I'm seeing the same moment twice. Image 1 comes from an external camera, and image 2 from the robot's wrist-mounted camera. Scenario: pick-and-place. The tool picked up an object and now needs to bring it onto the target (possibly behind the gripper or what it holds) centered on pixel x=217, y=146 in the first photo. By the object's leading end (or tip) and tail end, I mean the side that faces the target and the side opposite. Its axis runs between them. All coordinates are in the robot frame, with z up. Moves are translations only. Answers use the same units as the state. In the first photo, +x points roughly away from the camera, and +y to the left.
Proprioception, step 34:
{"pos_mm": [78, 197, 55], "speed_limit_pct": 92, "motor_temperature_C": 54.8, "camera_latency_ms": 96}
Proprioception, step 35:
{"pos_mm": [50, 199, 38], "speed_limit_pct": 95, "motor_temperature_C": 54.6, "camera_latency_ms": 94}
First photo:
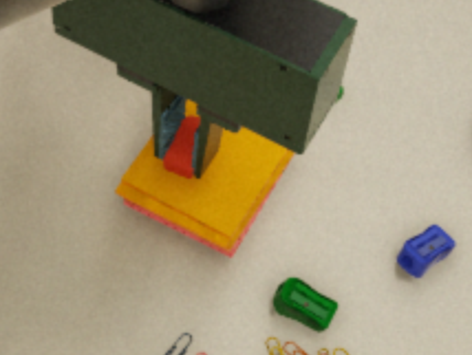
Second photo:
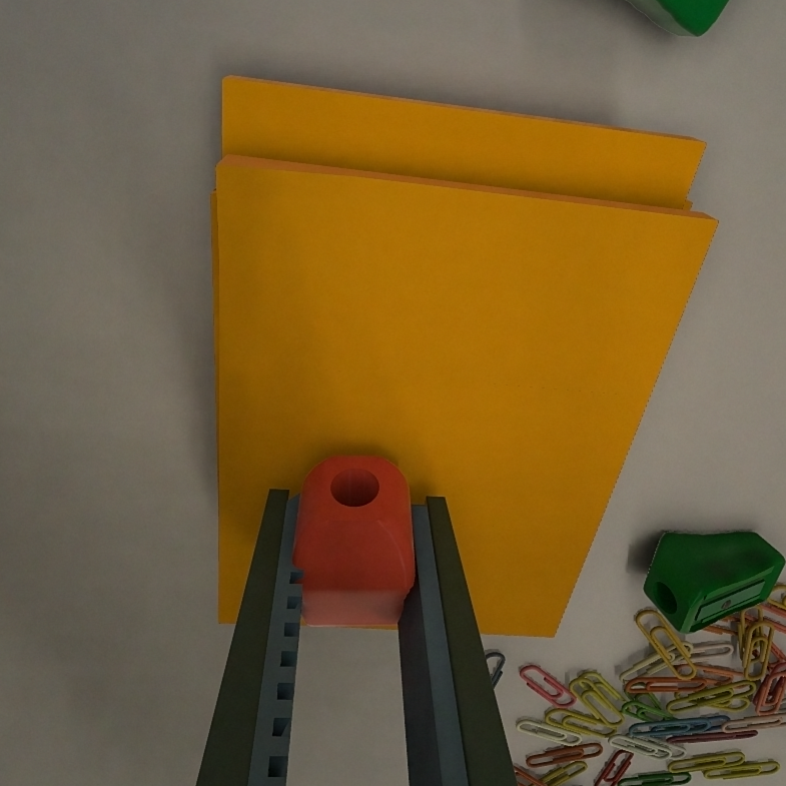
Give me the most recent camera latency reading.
94 ms
